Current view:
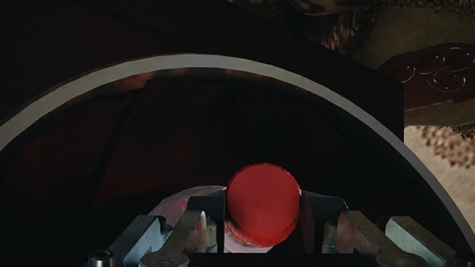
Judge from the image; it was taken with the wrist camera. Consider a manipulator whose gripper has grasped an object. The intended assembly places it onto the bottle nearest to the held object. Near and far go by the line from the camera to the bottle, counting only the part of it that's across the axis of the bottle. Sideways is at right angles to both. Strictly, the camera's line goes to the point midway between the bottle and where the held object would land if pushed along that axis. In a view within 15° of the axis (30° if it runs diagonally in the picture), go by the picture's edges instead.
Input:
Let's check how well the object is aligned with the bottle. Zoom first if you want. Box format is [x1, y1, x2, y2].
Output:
[170, 117, 320, 267]
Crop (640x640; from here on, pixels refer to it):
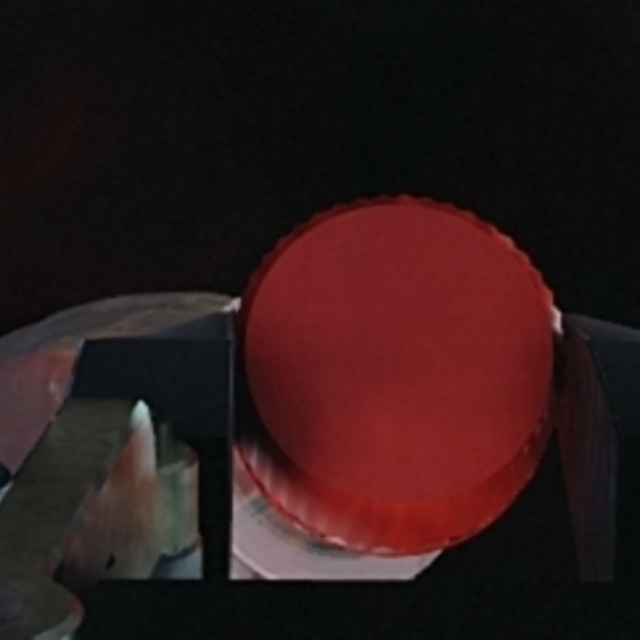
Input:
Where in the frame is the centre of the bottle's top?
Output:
(329, 432)
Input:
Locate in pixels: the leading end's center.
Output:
(388, 397)
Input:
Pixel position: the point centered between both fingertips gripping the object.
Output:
(386, 341)
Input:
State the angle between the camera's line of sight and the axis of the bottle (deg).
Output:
32
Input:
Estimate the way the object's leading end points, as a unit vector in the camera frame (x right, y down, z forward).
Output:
[-0.02, 0.36, 0.93]
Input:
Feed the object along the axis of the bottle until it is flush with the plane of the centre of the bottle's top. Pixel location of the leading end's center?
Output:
(331, 435)
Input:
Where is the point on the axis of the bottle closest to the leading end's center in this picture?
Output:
(386, 394)
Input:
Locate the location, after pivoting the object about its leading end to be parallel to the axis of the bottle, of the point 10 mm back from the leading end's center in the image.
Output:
(438, 364)
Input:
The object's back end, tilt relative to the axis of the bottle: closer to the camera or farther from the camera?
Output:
closer
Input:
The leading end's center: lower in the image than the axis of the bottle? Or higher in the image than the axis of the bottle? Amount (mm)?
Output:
0.3 mm lower
